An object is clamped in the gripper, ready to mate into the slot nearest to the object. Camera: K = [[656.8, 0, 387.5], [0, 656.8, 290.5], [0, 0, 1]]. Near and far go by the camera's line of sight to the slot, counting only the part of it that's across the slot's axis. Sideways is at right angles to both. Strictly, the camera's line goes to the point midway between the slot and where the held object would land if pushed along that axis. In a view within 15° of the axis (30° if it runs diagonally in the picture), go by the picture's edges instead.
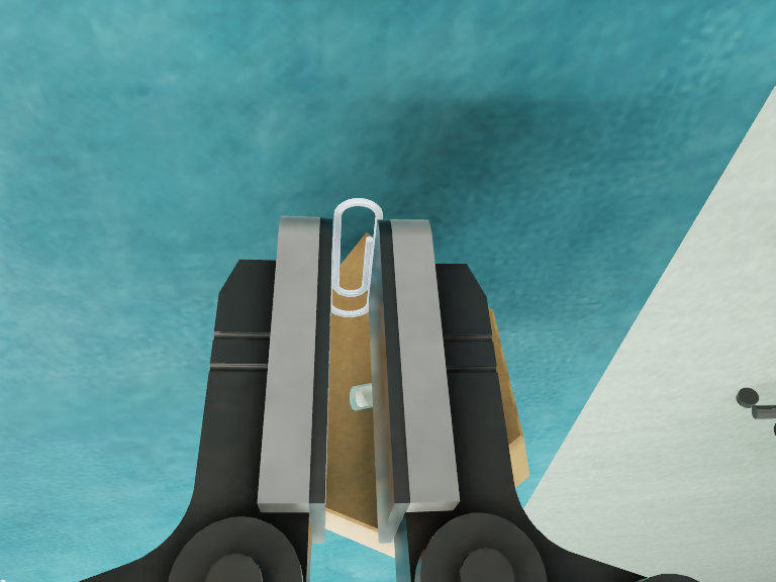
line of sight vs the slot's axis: 30.2 deg
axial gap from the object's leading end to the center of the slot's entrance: 23.5 mm
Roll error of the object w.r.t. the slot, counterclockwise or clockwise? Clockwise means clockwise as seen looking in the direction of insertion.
clockwise
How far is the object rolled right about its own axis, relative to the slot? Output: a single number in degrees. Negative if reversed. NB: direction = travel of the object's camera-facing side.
-4.8
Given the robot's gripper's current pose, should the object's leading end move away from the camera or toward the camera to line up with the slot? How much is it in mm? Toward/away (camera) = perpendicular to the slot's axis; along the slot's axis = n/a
toward, 1.9 mm
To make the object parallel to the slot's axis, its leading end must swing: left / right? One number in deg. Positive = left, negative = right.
-15.2
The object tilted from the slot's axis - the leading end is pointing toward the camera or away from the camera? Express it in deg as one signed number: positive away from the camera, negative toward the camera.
9.5
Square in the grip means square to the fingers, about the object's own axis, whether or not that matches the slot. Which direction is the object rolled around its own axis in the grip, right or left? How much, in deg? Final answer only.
left, 1.2 deg
